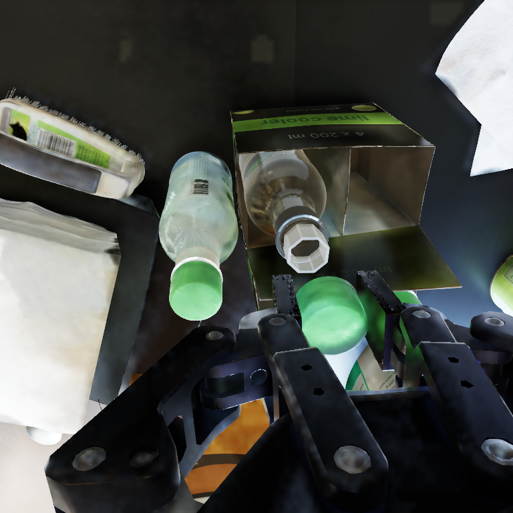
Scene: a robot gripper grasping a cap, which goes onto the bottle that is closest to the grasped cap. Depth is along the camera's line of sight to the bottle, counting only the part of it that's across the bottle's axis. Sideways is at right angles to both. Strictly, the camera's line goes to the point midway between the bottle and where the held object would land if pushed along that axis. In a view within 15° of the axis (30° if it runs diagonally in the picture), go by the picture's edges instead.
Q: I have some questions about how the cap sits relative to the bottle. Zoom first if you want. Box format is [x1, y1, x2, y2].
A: [250, 230, 410, 390]
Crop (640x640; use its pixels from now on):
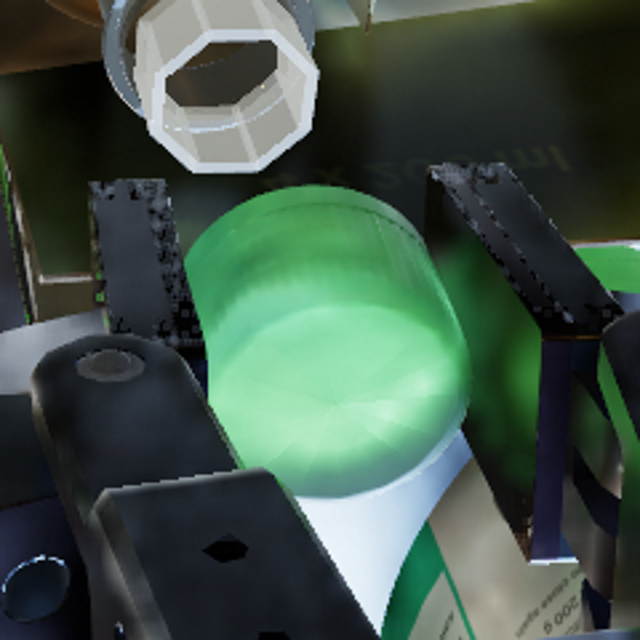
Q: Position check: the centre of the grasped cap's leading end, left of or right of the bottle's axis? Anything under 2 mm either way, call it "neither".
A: neither
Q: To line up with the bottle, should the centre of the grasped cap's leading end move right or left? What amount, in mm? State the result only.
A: right, 0.6 mm
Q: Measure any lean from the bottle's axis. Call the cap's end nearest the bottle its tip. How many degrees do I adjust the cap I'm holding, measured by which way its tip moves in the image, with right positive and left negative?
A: -3°
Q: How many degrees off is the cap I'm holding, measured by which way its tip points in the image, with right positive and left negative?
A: 3°
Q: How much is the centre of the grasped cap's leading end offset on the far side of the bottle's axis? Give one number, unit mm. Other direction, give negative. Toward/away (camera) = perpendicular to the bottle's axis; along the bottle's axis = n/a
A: 0.3
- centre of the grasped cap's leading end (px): (302, 296)
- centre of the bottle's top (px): (233, 103)
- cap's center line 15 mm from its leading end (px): (331, 391)
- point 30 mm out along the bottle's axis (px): (292, 253)
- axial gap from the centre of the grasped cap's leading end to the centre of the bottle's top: 36.5 mm
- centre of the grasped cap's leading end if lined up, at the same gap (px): (307, 292)
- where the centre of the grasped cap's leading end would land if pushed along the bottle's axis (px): (229, 107)
